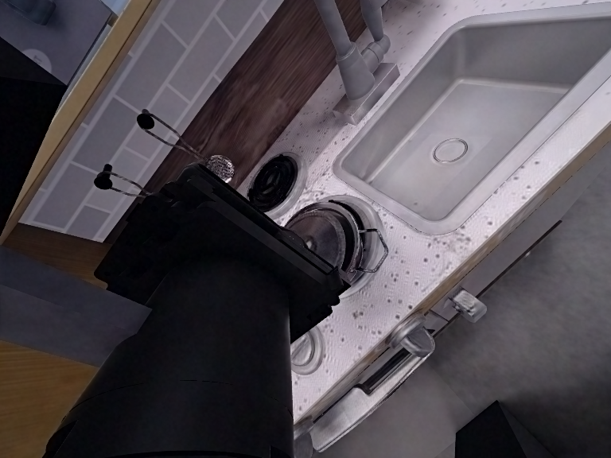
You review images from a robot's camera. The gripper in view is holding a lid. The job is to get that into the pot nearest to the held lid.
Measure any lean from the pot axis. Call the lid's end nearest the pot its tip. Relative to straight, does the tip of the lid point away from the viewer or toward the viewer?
toward
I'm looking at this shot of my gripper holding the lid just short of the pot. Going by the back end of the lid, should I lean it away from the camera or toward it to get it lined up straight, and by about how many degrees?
Toward the camera, 5°
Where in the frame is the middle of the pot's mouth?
[311, 245]
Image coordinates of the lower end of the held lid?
[303, 252]
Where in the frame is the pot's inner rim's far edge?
[282, 231]
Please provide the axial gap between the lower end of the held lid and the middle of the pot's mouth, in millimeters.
6.4 mm
